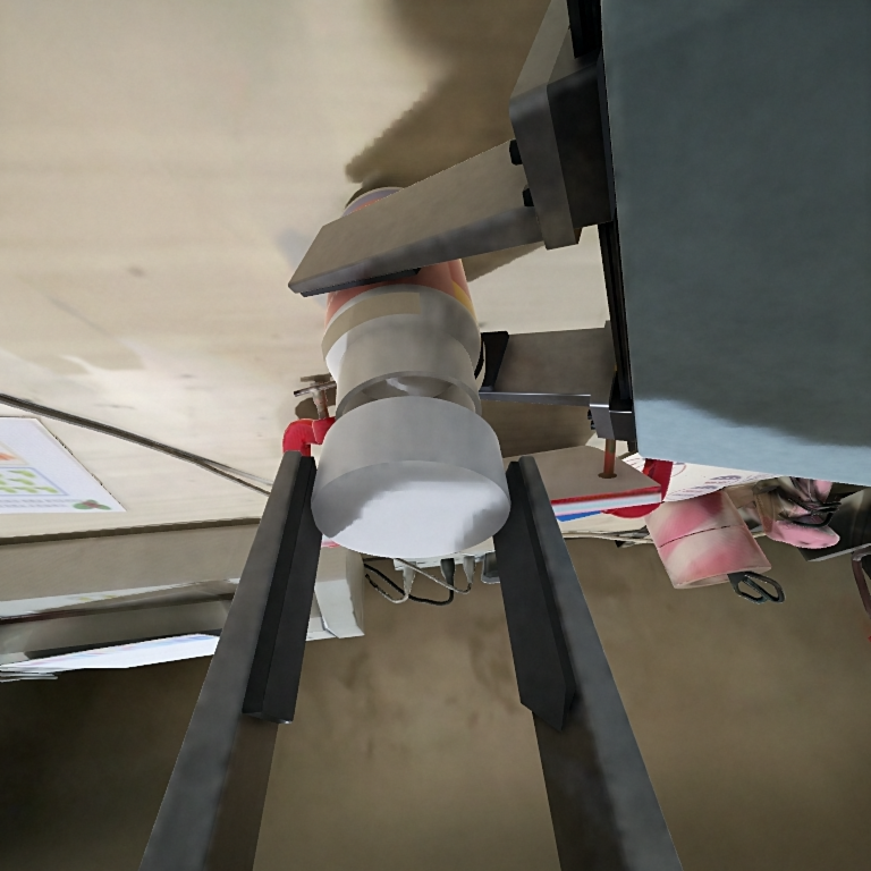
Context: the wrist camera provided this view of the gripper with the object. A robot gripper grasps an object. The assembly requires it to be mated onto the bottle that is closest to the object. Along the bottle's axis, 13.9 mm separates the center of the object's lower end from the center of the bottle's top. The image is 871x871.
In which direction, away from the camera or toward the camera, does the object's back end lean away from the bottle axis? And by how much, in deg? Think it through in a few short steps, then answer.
If it were straight, the object would be seen about 60° from end-on
It's seen about 53° from end-on
Its back end leans 60 - 53 = 7° toward the camera, so its leading end points away from the camera
So: Toward, 7°
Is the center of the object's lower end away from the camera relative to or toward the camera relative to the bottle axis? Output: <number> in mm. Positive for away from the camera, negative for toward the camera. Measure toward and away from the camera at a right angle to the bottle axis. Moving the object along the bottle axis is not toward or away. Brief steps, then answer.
Leading end at (412, 460), bottle at (410, 422)
Gap along the axis ≈ 13.9 mm
Pushed straight on, it lands at (408, 423)
Its miss has a component of 0.8 px away from the camera
Scale that way ≈ 1.84 px/mm
Offset = 0.8 / 1.84 = 0.4 mm
So: 0.4
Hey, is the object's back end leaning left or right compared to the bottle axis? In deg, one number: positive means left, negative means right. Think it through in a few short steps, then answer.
Leading end at (412, 460)
10 mm back along its center line: (412, 488)
If it were straight, that would be at (415, 490)
The difference has a component of 2.7 px left
At about 3.54 px/mm, that's 2.7 / 3.54 = 0.8 mm
Its back end leans asin(0.8 / 10) = 5° that way, so its leading end points right
So: 5
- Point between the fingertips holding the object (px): (411, 486)
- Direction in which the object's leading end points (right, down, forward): [-0.04, -0.75, 0.66]
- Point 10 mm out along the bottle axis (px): (412, 448)
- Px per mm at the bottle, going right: 3.1
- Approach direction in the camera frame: [-0.12, -0.82, 0.55]
